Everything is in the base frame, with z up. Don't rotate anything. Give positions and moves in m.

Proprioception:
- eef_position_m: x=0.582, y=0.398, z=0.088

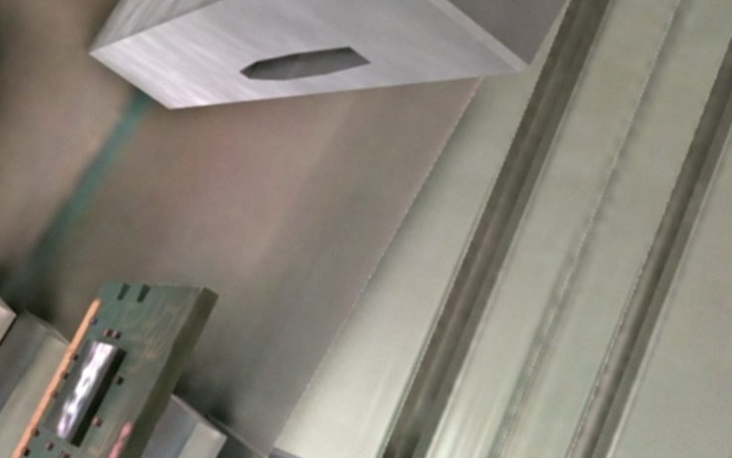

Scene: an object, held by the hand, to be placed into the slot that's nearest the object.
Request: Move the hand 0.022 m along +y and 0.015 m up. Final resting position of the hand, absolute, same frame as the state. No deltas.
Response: x=0.582, y=0.420, z=0.103
